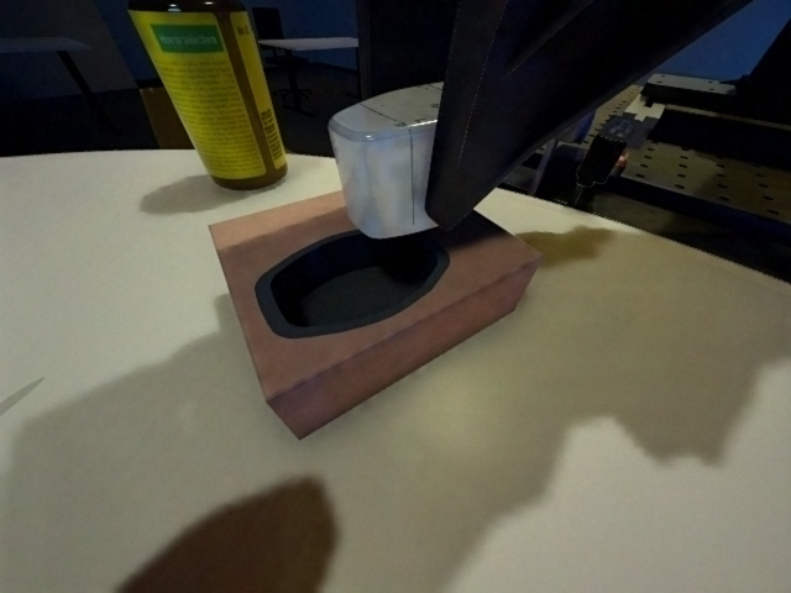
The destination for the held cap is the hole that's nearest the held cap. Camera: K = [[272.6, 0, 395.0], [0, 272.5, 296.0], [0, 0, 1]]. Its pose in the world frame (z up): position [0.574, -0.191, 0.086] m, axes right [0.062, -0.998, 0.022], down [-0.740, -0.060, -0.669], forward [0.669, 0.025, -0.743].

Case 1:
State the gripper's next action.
Tilt the held cap's top 5° right and 2° away from the camera, pivoting on its leading end. Shift the held cap 18 mm left and 21 mm toward the camera. Then slide it straight in.

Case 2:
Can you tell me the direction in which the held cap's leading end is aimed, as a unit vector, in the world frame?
[0.04, -0.09, -1.00]

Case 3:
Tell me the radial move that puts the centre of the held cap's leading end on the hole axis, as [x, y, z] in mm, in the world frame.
[-22.1, 16.7, 0.0]

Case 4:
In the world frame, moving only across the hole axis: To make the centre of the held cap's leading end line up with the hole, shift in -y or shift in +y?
+y
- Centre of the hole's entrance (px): x=358, y=270
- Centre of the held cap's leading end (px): x=417, y=200
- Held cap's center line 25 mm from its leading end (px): x=416, y=110
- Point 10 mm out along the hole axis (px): x=355, y=243
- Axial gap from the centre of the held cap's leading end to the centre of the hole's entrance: 12 mm
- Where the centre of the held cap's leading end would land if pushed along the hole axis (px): x=414, y=230
